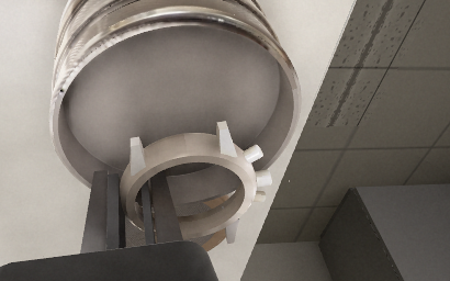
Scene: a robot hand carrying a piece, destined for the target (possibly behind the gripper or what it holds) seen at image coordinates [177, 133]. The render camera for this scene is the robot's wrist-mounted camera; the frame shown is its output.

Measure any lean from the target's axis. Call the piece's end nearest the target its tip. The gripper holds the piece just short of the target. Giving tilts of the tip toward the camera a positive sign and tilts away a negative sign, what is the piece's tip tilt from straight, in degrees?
-2°

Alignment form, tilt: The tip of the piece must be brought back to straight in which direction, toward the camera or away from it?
The tip must be brought back 2° toward the camera.

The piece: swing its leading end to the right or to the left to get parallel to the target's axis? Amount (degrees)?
0°

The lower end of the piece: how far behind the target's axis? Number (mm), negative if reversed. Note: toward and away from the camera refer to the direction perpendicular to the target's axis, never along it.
18.1

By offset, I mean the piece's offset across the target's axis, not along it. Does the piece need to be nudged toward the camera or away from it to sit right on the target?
Toward it
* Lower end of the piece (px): (186, 179)
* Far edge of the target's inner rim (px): (190, 202)
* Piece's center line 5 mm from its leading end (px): (188, 191)
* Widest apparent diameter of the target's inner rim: 237 px
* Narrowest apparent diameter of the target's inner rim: 176 px
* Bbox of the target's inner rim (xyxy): [57, 25, 292, 204]
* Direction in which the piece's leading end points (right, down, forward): [-0.11, -0.72, 0.68]
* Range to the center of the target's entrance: 11.8 cm
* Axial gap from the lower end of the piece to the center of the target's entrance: 1.7 mm
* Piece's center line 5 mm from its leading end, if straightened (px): (188, 192)
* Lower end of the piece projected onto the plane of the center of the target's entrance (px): (185, 175)
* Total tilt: 2°
